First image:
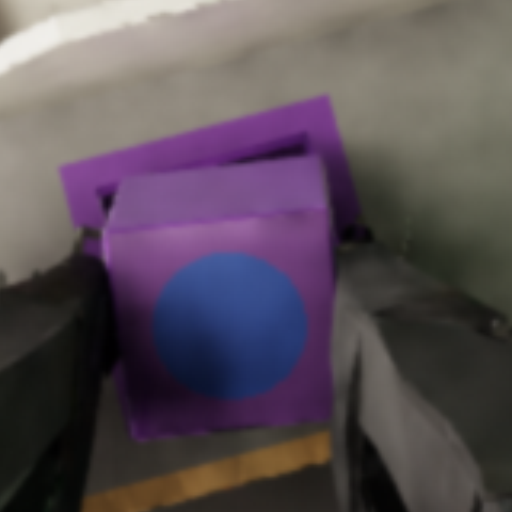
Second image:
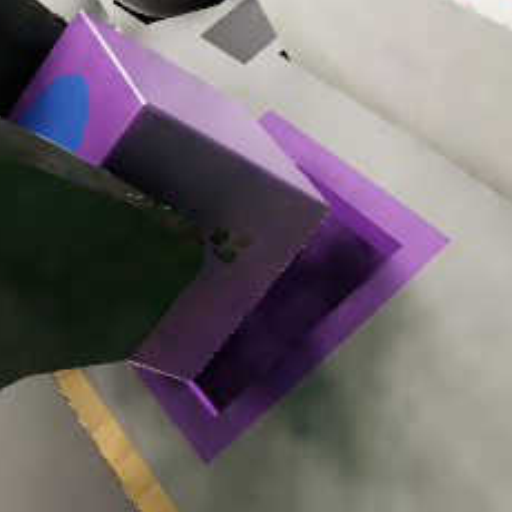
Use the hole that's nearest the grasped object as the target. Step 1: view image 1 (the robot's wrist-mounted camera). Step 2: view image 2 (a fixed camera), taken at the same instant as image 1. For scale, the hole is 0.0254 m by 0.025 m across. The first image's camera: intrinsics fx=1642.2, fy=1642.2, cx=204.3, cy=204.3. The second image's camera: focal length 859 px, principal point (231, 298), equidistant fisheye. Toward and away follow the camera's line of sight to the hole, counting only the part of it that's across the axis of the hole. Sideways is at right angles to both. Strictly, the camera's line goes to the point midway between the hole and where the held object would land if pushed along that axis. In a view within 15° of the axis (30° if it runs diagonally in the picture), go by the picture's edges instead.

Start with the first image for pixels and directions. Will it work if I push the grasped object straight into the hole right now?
No. Swing the grasped object's top 21.8 degrees up in the image, pivoting on its lower end. Roll it 7.3 degrees counterclockwise, as seen from its top. Then slide it straight in.

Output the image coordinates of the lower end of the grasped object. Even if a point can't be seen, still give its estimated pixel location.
(233, 261)

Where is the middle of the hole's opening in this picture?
(229, 265)

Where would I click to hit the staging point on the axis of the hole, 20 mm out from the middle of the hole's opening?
(230, 248)

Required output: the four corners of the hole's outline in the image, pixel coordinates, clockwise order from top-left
(94, 186), (310, 132), (366, 345), (147, 401)

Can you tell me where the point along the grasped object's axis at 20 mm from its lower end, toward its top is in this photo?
(229, 320)

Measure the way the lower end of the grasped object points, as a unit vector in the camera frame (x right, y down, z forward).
[0.03, -0.25, 0.97]

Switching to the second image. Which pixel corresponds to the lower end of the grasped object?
(219, 236)

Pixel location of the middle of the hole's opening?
(241, 264)

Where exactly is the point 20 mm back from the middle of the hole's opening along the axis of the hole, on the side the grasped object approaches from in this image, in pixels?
(149, 144)

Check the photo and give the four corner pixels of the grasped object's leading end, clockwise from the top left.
(243, 104), (337, 211), (192, 386), (128, 257)

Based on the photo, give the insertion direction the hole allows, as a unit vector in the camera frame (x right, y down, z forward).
[0.42, 0.51, 0.75]

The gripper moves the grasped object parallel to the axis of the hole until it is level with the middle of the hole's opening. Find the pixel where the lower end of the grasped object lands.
(242, 266)

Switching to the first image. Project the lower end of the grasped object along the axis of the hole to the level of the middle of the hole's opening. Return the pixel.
(232, 265)
